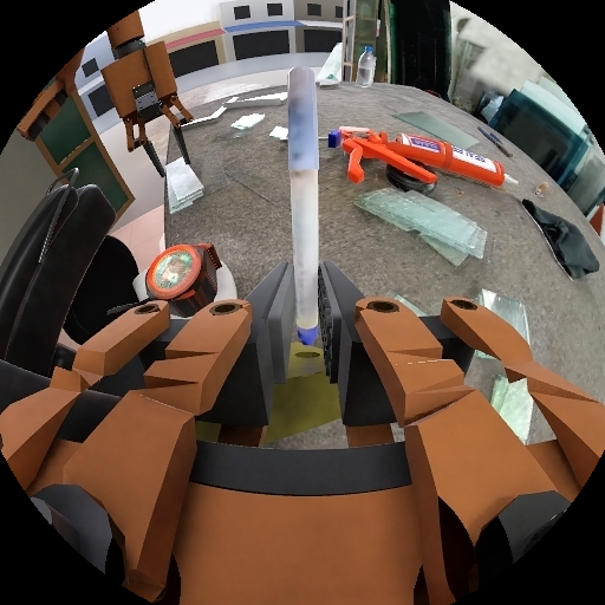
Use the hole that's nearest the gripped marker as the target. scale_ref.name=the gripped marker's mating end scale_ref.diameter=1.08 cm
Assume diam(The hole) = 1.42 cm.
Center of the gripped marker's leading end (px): (307, 341)
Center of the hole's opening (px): (307, 354)
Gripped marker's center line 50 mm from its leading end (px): (305, 255)
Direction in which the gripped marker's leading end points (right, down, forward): [0.03, 0.85, 0.53]
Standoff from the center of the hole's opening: 7 mm
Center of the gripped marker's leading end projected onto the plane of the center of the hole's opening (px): (307, 354)
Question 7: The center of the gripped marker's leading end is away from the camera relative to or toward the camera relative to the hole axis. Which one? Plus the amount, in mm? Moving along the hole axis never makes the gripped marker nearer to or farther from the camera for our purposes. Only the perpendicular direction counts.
Can't tell exactly from this view: probably between 10 mm toward and 2 mm away. I'd look again from closer, or from another side.
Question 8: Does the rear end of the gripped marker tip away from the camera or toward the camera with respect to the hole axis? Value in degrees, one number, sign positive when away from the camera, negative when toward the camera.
-30
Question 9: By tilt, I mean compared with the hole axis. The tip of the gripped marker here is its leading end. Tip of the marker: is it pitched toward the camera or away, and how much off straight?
Away, 30°
